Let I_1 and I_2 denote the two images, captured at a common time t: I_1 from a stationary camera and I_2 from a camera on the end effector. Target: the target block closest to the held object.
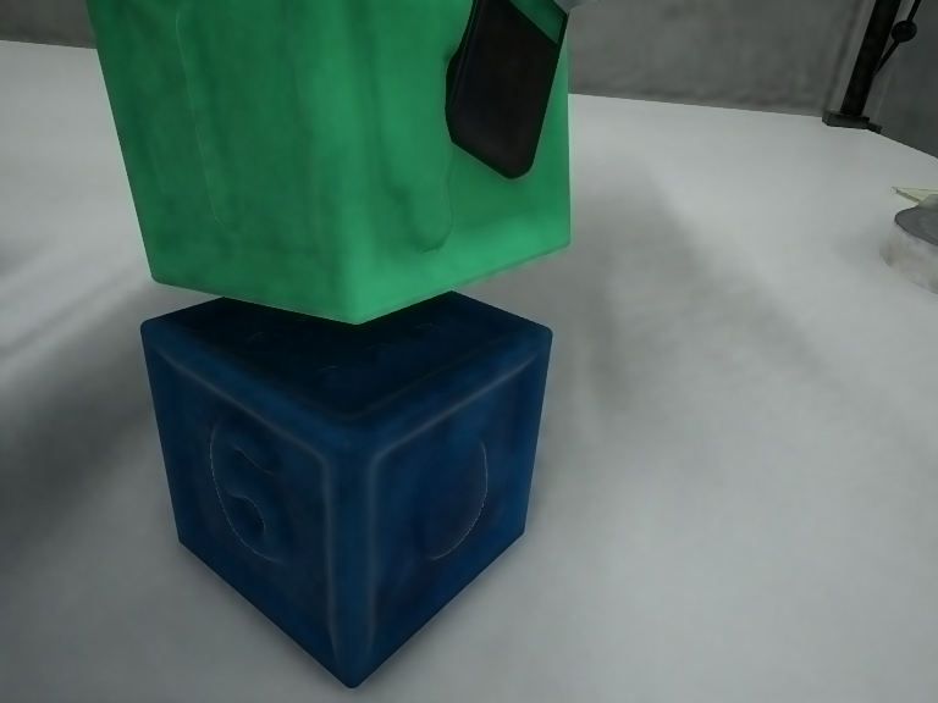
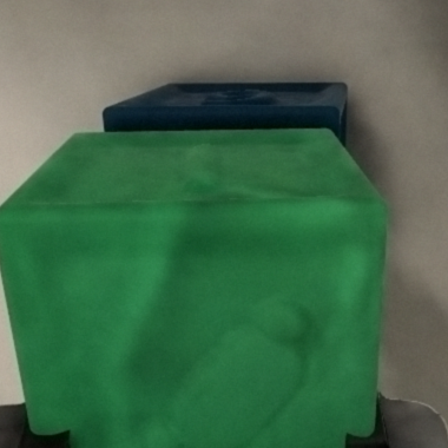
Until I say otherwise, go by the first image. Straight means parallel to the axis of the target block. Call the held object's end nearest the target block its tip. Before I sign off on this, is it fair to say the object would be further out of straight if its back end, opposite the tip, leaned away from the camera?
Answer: Yes
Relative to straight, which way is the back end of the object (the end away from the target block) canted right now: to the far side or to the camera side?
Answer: Far side
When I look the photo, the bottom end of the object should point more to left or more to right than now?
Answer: left
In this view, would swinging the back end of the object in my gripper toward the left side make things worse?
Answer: Yes
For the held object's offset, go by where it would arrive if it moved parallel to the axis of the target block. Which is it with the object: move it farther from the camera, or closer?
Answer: Move it closer to the camera, 1.2 mm.
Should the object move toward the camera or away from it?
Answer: toward
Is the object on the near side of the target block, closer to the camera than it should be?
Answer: No
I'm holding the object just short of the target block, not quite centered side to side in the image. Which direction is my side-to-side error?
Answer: Rightward.
